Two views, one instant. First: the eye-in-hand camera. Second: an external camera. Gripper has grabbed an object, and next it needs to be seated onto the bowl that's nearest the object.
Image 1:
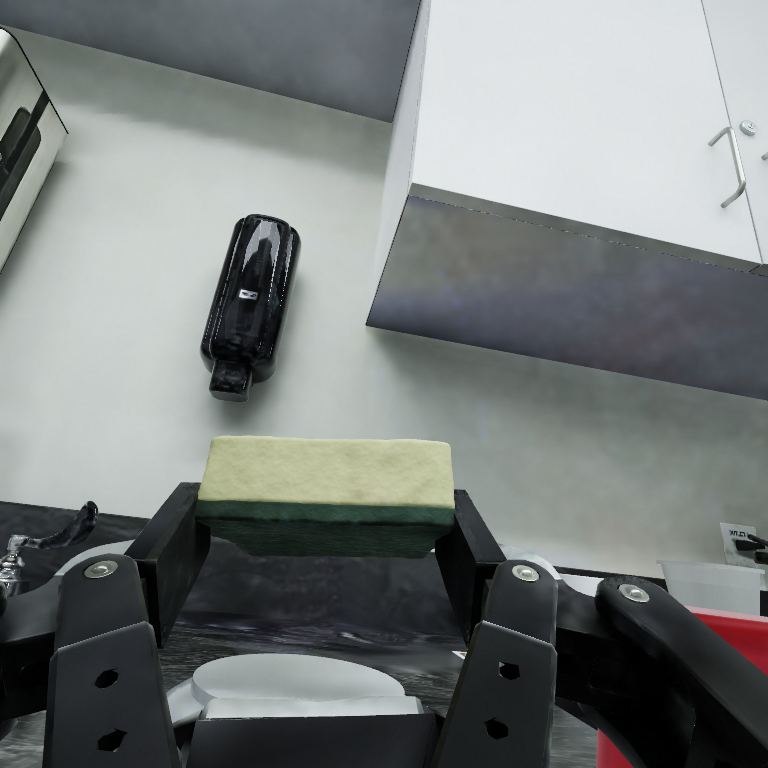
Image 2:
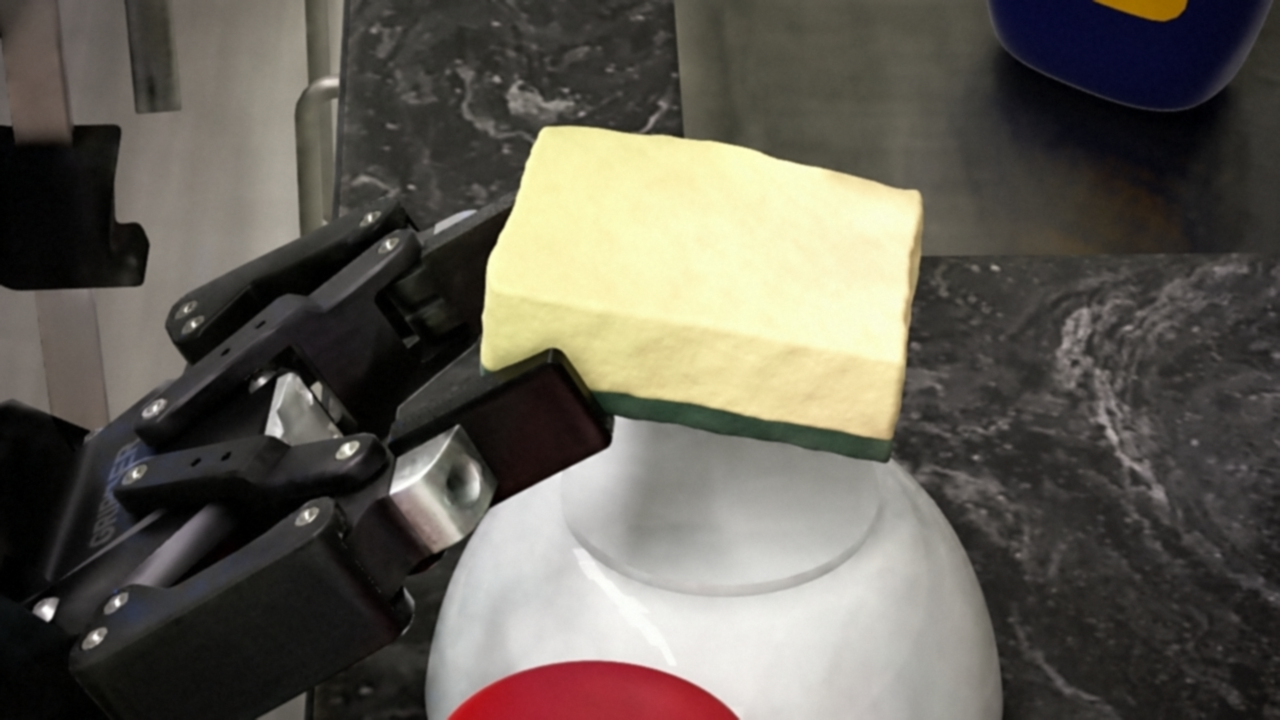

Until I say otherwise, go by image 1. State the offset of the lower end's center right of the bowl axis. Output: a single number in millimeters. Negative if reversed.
3
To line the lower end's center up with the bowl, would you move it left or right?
left
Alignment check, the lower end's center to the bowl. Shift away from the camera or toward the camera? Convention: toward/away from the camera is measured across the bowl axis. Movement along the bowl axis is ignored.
away
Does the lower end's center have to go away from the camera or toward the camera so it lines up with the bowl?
away
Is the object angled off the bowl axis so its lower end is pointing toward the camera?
yes
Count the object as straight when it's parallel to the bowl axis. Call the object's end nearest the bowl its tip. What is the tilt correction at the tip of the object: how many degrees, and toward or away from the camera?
7° away from the camera
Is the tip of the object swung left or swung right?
It's swung right.
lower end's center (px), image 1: (329, 546)
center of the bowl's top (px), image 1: (302, 678)
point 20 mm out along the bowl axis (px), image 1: (312, 605)
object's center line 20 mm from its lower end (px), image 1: (333, 485)
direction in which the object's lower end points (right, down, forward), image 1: [-0.02, 0.89, -0.45]
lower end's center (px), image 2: (701, 336)
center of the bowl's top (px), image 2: (719, 486)
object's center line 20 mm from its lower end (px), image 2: (715, 247)
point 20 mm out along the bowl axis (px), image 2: (722, 405)
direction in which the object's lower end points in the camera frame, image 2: [-0.13, 0.84, 0.52]
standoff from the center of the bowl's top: 38 mm
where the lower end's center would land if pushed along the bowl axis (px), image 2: (697, 493)
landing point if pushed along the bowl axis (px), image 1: (310, 683)
